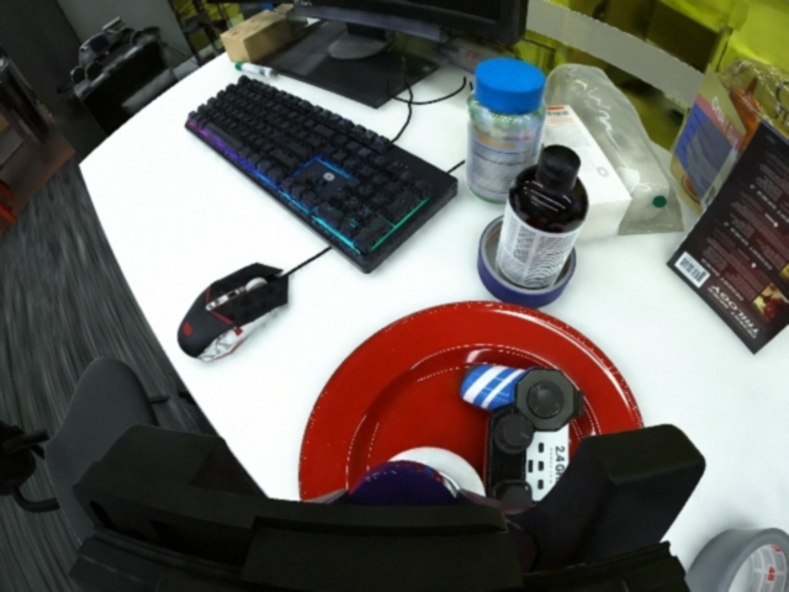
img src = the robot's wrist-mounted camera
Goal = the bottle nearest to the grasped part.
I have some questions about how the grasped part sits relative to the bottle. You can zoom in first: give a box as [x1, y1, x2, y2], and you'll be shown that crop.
[310, 392, 510, 592]
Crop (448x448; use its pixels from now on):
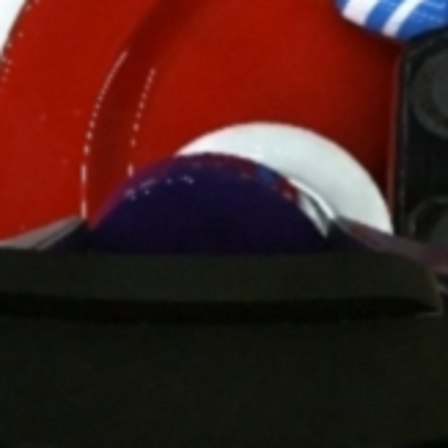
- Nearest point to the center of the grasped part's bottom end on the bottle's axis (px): (254, 262)
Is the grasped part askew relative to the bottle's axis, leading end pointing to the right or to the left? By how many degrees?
Hard to tell from this view: somewhere between 10 deg left and 26 deg right. I'd look again from closer, or from another side.
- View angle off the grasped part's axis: 22 deg
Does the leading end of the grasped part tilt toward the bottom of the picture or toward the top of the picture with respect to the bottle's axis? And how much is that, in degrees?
Hard to tell from this view: somewhere between 38 deg up and 2 deg up. A closer look or another angle would help.
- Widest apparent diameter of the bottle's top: 190 px
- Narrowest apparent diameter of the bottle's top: 180 px
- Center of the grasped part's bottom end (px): (206, 265)
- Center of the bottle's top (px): (256, 258)
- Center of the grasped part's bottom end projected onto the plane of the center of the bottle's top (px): (211, 261)
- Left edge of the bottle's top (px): (161, 258)
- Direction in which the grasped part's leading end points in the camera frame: [0.02, 0.18, 0.98]
